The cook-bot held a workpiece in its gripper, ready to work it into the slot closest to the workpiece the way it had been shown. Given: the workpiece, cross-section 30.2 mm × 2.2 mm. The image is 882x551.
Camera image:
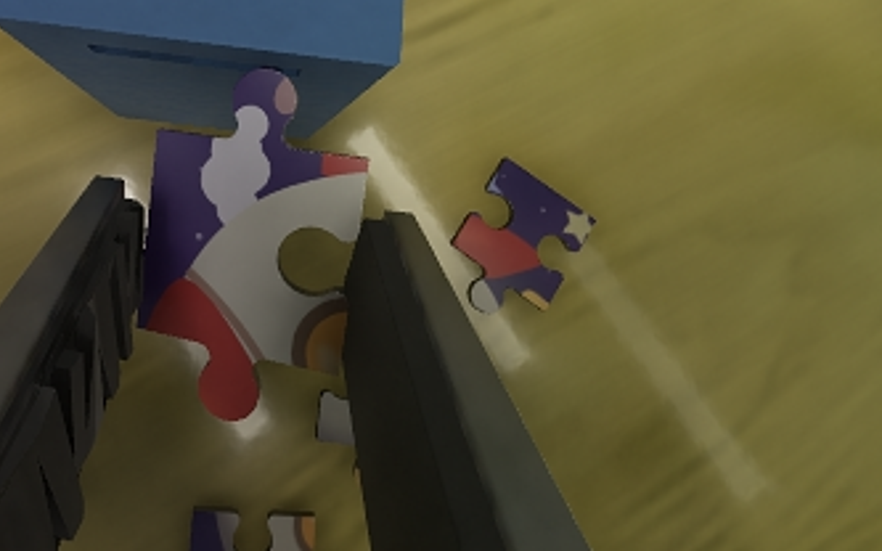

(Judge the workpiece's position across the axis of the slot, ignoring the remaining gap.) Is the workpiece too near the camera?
Yes
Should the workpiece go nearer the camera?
No
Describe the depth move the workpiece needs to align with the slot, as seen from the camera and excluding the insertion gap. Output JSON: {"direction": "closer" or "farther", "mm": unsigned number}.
{"direction": "farther", "mm": 5}
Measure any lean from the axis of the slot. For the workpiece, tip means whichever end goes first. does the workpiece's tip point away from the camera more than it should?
no
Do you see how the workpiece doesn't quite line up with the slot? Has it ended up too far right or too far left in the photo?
It's ended up too far right.
